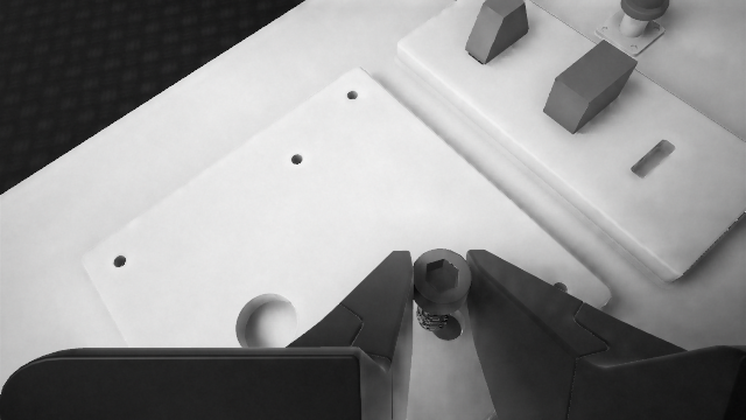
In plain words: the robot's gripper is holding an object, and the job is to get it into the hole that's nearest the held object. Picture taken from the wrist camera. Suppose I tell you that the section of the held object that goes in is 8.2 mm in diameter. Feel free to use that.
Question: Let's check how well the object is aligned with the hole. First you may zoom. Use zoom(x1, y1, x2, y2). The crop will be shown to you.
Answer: zoom(370, 260, 490, 380)
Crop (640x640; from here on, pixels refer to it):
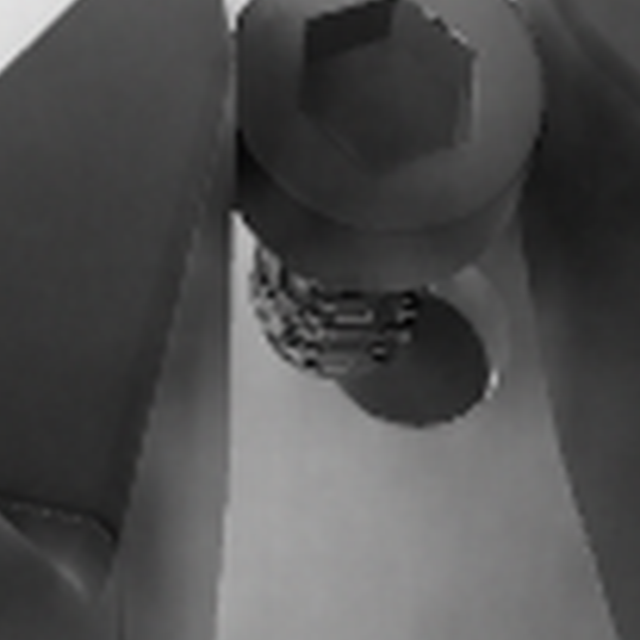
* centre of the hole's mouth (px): [414, 333]
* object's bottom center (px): [333, 296]
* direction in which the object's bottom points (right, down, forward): [0.03, 0.51, 0.86]
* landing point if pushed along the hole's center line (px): [332, 304]
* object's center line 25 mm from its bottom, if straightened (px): [349, 156]
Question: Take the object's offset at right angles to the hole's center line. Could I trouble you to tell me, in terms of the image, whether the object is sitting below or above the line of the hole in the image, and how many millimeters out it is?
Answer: Above, 2 mm
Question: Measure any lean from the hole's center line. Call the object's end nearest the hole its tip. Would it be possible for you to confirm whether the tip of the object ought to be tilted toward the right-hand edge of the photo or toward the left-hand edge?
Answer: It ought to be tilted toward the right-hand edge.
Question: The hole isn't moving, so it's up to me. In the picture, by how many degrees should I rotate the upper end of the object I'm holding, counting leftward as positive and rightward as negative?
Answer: 3°
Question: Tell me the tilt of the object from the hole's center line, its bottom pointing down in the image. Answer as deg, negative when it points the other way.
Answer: 5
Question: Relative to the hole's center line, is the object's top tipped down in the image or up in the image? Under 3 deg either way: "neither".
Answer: up
